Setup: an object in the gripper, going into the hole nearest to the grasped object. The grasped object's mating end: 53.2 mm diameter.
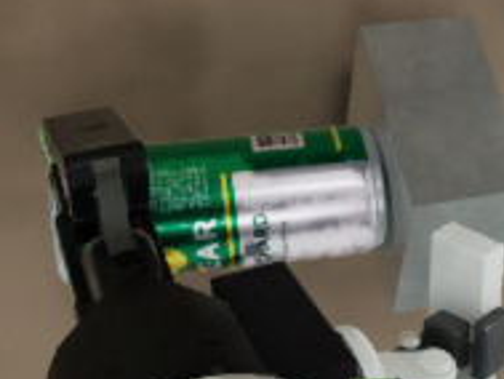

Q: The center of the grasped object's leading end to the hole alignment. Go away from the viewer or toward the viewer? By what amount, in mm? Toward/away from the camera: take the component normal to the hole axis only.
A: Can't tell exactly from this view: somewhere between 7.0 mm away and 31.0 mm away. A closer look or another angle would help.

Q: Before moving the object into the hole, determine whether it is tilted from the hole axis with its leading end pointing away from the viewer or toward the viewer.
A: toward

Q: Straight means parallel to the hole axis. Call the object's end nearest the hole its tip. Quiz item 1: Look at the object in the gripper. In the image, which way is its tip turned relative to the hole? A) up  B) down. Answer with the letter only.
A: B

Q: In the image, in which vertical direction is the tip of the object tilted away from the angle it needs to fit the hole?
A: Down

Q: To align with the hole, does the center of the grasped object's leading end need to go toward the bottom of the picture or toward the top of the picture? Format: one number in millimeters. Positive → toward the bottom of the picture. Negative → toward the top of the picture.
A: 0.5

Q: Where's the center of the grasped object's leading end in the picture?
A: (374, 187)

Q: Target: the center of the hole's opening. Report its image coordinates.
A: (375, 188)

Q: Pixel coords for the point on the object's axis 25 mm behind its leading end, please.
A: (316, 193)

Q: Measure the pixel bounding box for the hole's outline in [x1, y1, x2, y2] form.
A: [359, 122, 393, 253]

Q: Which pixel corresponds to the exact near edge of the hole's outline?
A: (390, 186)

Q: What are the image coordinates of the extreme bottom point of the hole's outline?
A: (386, 253)

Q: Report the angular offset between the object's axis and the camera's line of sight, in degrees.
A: 81

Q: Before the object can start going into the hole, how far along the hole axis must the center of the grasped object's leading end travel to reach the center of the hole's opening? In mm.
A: 3.6 mm

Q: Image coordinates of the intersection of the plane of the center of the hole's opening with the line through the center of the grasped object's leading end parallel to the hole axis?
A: (383, 185)

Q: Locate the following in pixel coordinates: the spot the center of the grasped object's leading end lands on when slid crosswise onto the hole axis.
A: (367, 189)

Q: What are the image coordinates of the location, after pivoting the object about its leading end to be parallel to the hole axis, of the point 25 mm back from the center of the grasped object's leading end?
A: (316, 195)
